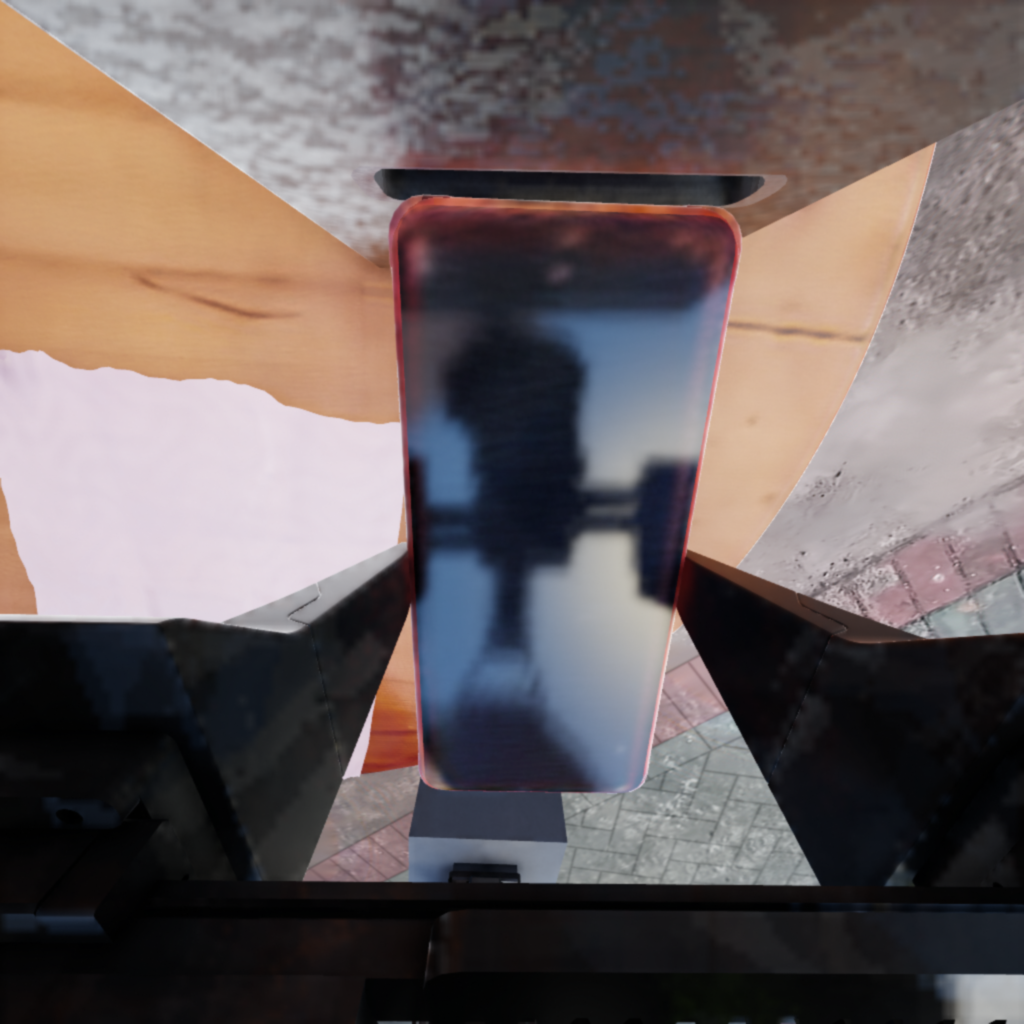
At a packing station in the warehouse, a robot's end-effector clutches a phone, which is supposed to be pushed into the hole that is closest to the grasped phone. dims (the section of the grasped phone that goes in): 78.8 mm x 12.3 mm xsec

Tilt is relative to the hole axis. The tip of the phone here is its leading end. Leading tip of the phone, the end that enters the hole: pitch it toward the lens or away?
Toward the lens

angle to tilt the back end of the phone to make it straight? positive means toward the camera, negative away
-6°

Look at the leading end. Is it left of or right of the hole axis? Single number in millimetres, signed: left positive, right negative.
0.1

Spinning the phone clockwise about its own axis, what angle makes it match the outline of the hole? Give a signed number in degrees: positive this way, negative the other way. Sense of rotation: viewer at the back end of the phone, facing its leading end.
1

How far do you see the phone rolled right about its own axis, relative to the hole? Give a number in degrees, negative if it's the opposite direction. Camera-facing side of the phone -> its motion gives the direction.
-1
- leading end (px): (567, 206)
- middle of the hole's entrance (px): (568, 189)
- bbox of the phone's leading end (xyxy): [405, 188, 730, 223]
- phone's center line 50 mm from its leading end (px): (552, 435)
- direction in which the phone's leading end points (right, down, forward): [0.03, -0.96, -0.29]
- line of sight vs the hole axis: 72°
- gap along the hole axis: 3.0 mm
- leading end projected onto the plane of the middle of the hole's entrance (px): (568, 189)
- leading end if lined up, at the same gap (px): (567, 206)
